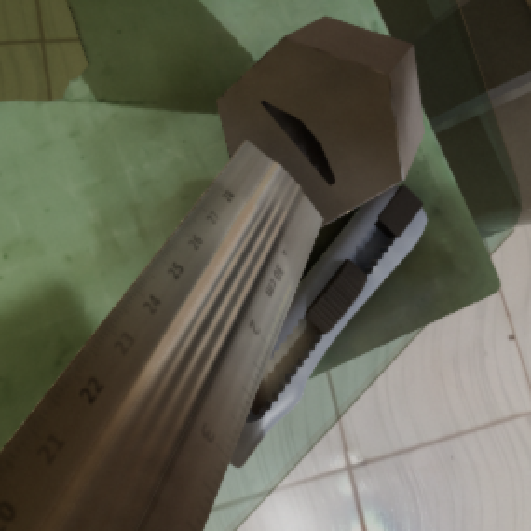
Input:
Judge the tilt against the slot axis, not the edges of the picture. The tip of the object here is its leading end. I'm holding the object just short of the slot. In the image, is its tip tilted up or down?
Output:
Up
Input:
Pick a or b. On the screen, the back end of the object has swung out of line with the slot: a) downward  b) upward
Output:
a
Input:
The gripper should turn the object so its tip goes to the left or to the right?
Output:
So the tip goes to the right.
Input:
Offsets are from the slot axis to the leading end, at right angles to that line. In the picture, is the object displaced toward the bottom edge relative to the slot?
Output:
Yes
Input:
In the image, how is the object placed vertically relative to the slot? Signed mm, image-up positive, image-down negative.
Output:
-2 mm
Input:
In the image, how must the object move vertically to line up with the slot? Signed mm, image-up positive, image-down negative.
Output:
+2 mm
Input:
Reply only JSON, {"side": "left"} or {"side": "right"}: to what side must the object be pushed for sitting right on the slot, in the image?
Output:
{"side": "left"}
